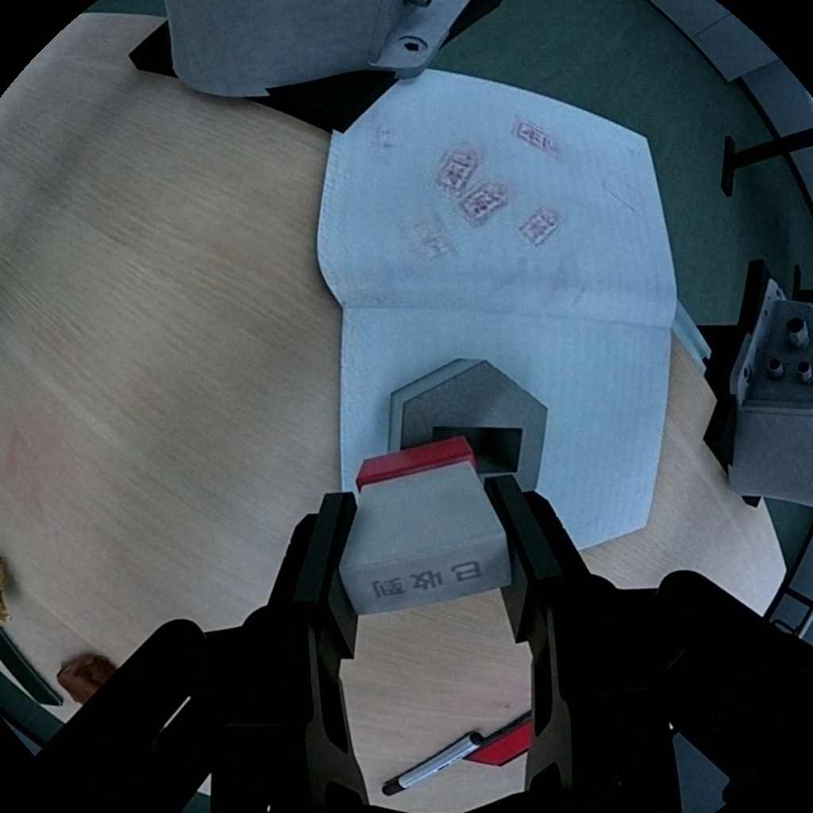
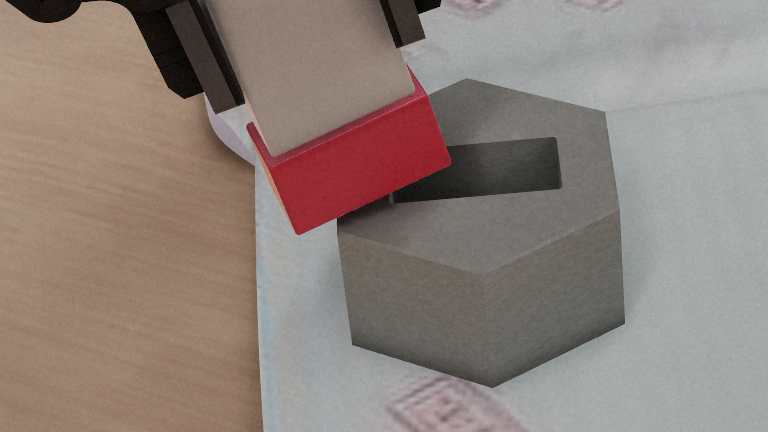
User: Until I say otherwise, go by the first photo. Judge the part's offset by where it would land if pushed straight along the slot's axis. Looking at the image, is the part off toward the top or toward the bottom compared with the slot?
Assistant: It's off toward the bottom of the image.
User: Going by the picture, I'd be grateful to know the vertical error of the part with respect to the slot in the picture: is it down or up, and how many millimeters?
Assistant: Down, 5 mm
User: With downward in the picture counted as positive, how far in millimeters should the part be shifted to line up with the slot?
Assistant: -5 mm
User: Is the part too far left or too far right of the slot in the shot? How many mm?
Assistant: Left, 25 mm
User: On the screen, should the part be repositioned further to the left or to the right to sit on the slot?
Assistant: It should be repositioned further to the right.
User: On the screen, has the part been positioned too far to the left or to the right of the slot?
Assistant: It has been positioned too far to the left.
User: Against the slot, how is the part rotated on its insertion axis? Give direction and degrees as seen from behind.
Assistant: Anticlockwise 18°
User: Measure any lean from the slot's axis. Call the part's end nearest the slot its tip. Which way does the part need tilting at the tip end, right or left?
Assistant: Left
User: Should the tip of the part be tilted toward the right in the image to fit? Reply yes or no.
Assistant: no
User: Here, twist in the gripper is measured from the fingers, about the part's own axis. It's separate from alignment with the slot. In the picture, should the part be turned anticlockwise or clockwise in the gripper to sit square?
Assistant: clockwise
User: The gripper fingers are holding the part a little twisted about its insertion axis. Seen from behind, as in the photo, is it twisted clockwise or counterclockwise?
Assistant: Counterclockwise
